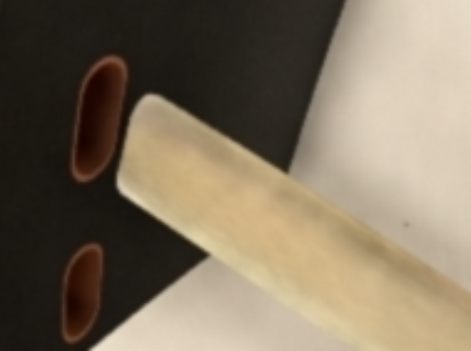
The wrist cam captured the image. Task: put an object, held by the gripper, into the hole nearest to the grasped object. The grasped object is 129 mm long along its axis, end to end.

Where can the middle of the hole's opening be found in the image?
[98, 120]

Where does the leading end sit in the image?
[133, 141]

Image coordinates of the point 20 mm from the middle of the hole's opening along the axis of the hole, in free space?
[223, 180]

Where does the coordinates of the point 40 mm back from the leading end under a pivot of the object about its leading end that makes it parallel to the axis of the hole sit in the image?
[442, 295]

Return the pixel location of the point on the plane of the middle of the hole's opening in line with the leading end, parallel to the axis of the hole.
[81, 116]

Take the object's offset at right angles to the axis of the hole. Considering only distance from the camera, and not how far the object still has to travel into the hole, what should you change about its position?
Move it farther from the camera

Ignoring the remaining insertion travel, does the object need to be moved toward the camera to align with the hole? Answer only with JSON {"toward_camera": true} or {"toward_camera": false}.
{"toward_camera": false}

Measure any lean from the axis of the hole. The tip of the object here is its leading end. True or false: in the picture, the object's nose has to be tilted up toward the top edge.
False

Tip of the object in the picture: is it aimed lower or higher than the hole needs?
higher
